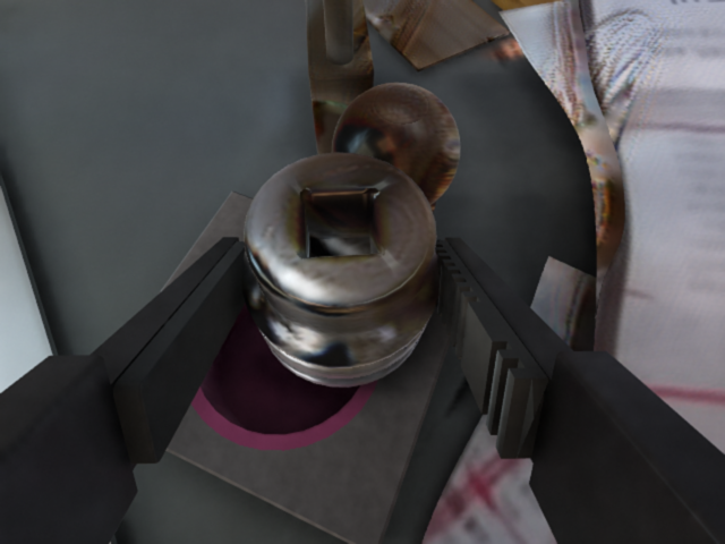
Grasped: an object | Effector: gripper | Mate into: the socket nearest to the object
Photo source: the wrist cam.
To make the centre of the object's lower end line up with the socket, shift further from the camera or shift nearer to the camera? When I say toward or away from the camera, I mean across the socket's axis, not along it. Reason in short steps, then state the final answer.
Lower end at (343, 304), socket at (284, 339)
Gap along the axis ≈ 0.7 mm
Pushed straight in, it lands at (343, 305)
Its miss has a component of 18.3 px further from the camera
Scale that way ≈ 3.66 px/mm
Offset = 18.3 / 3.66 = 5.0 mm
Answer: nearer
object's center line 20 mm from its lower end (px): (342, 268)
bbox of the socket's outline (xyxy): [193, 262, 372, 434]
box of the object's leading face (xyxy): [259, 234, 424, 388]
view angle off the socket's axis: 20 degrees
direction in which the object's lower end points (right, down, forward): [-0.03, 0.46, 0.89]
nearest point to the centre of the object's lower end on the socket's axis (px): (283, 339)
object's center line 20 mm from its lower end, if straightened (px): (341, 269)
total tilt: 1 degree
